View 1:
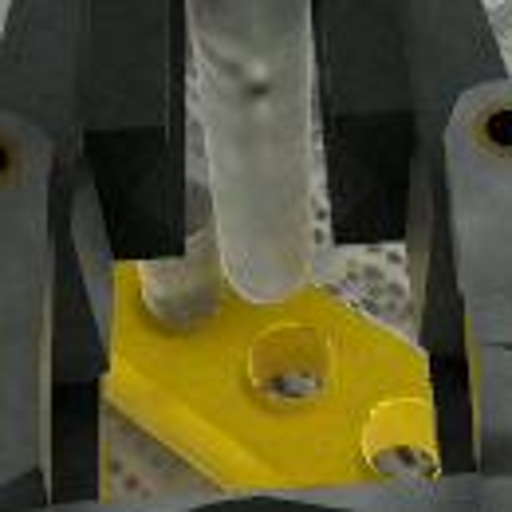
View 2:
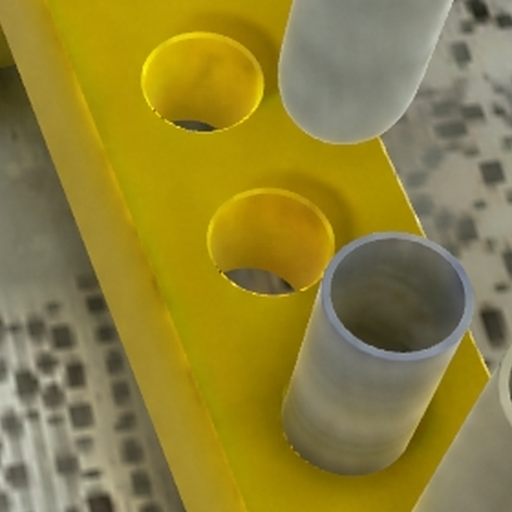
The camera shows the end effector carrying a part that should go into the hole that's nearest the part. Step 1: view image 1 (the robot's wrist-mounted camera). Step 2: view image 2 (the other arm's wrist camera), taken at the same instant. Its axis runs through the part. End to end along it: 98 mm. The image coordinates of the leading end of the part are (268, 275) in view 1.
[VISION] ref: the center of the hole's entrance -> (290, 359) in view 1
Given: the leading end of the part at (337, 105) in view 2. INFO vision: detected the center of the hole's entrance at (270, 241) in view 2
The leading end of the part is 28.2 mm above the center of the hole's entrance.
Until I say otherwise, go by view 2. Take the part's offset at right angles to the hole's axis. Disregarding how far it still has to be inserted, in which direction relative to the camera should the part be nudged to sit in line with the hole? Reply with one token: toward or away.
away

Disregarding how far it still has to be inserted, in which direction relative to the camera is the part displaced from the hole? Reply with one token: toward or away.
toward

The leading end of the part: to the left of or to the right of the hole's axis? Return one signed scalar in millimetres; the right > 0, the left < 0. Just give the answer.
3.2

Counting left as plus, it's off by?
-3.2 mm

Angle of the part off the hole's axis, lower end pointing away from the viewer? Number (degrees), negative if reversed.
-1

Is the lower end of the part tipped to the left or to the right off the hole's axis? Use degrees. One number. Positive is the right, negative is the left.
0
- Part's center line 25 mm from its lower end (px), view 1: (262, 187)
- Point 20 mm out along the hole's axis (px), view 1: (288, 301)
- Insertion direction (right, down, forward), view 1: [0.01, 0.70, 0.72]
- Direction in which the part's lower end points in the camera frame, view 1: [0.01, 0.69, 0.73]
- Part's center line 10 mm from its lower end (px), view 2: (358, 41)
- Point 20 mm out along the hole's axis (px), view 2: (299, 141)
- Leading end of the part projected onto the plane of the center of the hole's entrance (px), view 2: (292, 252)
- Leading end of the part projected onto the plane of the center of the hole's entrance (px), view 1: (273, 360)
